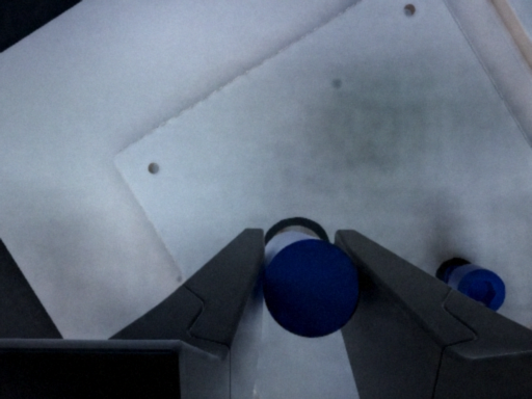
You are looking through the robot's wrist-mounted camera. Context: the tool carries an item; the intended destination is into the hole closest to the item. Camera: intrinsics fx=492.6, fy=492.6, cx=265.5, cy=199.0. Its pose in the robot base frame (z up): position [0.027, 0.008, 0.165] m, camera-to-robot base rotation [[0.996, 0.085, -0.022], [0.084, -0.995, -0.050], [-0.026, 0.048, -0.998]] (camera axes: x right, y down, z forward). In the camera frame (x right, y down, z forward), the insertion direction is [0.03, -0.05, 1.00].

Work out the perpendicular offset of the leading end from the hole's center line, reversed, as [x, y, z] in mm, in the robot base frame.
[1.8, -0.9, 0.0]

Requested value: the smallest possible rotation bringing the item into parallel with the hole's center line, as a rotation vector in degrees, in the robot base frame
[5, -2, 0]

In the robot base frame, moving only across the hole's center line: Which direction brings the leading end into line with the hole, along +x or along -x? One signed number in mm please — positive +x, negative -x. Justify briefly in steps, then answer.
Move right ≈ 1.7 mm, along [1.00, 0.08, 0.00]
Move down in the image ≈ 1.0 mm, along [0.08, -1.00, 0.00]
x: 1.7 × 1.0 + 1.0 × 0.08 = 1.8 mm
So: 1.8

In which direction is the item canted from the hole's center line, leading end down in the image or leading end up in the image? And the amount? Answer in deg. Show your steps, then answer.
Leading end at (292, 261)
30 mm back along its center line: (301, 274)
If it were straight, that would be at (296, 287)
The difference has a component of 12.9 px up in the image
At about 4.85 px/mm, that's 12.9 / 4.85 = 2.7 mm
Its rear end leans asin(2.7 / 30) = 5° that way, so its leading end points down in the image
So: down, 5 deg

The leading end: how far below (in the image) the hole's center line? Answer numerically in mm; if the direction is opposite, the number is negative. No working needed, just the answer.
-1.0

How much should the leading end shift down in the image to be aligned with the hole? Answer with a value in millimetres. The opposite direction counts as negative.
1.0

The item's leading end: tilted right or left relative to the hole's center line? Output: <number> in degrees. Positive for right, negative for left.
-2

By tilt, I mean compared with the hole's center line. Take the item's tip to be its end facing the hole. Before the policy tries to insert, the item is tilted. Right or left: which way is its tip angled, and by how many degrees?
Left, 2 degrees

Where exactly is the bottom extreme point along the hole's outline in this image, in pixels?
(295, 281)

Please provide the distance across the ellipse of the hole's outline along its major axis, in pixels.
56 px

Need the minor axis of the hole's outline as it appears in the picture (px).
55 px

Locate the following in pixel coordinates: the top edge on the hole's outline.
(296, 225)

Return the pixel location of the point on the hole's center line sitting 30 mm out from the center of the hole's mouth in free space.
(300, 272)

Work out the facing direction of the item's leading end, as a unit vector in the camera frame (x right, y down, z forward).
[-0.01, 0.04, 1.00]

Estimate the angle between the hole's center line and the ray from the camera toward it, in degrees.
9 deg

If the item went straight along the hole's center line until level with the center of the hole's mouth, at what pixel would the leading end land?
(290, 250)
